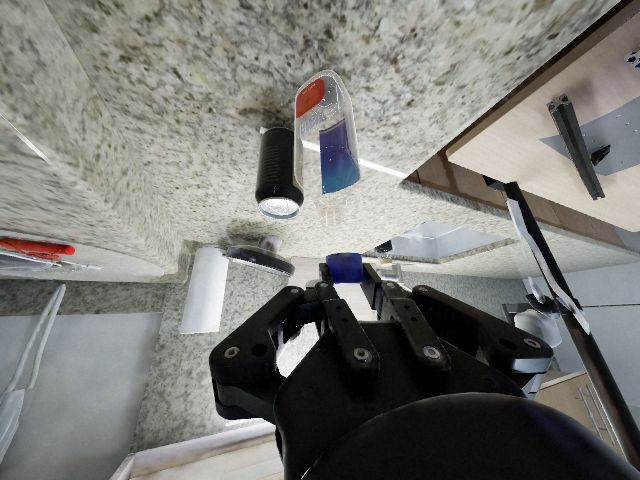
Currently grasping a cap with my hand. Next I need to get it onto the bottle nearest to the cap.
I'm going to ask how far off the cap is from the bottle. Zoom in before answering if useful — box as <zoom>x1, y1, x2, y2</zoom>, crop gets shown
<zoom>300, 190, 410, 300</zoom>
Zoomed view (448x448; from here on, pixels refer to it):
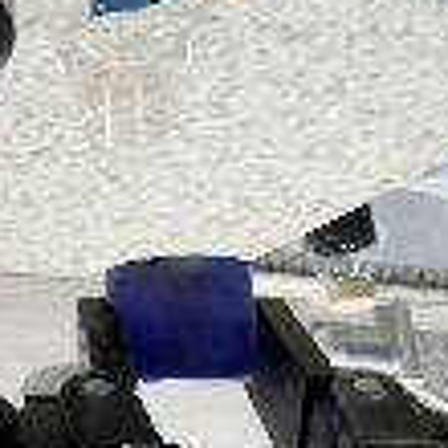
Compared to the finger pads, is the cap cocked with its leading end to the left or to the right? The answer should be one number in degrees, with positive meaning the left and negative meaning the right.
+0.9
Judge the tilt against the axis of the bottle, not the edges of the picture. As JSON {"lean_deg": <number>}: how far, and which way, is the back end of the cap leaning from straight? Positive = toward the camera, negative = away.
{"lean_deg": -5.2}
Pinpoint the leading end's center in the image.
(176, 270)
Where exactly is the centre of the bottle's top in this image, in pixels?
(130, 126)
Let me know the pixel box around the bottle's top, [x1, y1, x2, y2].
[75, 99, 185, 150]
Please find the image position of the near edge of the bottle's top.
(126, 99)
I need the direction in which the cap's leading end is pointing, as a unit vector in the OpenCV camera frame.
[-0.03, -0.96, 0.29]
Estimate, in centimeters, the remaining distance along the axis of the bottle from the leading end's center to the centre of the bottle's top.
3.59 cm
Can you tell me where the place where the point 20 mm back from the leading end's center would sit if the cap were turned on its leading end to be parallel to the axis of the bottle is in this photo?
(185, 366)
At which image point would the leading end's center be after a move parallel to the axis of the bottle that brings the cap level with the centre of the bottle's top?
(163, 117)
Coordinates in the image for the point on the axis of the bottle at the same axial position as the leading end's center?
(140, 276)
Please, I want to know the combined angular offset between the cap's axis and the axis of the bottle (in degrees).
5.3°
